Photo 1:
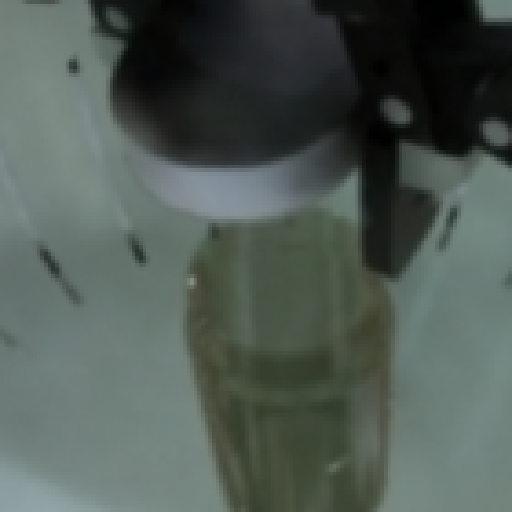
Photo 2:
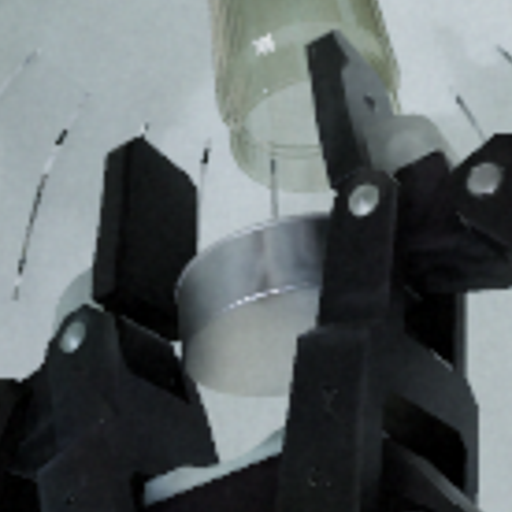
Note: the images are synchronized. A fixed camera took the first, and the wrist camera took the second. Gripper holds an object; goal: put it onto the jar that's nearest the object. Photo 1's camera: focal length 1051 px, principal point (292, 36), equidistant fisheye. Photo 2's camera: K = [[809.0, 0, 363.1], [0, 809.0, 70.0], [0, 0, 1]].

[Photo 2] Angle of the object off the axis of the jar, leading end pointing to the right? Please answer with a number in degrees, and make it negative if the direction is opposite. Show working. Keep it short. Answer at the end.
Leading end at (297, 278)
10 mm back along its center line: (305, 327)
If it were straight, that would be at (304, 325)
The difference has a component of 0.8 px to the right
At about 5.59 px/mm, that's 0.8 / 5.59 = 0.1 mm
Its tail end leans asin(0.1 / 10) = 1° that way, so its leading end points to the left
Final answer: -1
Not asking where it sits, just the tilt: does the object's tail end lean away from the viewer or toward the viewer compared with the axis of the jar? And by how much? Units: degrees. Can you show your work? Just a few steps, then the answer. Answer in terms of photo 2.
Leading end at (297, 278)
10 mm back along its center line: (305, 327)
If it were straight, that would be at (304, 325)
The difference has a component of 2.0 px away from the viewer
At about 2.82 px/mm, that's 2.0 / 2.82 = 0.7 mm
Its tail end leans asin(0.7 / 10) = 4° that way, so its leading end points toward the viewer
Final answer: Away, 4°
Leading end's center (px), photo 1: (247, 124)
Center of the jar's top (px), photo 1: (285, 276)
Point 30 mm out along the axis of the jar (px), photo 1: (275, 170)
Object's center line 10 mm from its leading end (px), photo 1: (240, 84)
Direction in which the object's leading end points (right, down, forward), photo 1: [0.10, 0.74, 0.67]
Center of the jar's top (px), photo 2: (318, 137)
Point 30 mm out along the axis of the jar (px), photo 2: (340, 252)
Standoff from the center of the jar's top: 33.9 mm
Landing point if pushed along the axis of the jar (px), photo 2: (278, 144)
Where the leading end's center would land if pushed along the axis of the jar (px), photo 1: (261, 246)
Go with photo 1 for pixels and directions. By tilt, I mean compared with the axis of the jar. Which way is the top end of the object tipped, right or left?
It's tipped left.
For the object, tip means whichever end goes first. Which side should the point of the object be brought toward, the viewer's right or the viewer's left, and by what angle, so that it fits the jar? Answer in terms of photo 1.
The viewer's left, 3°
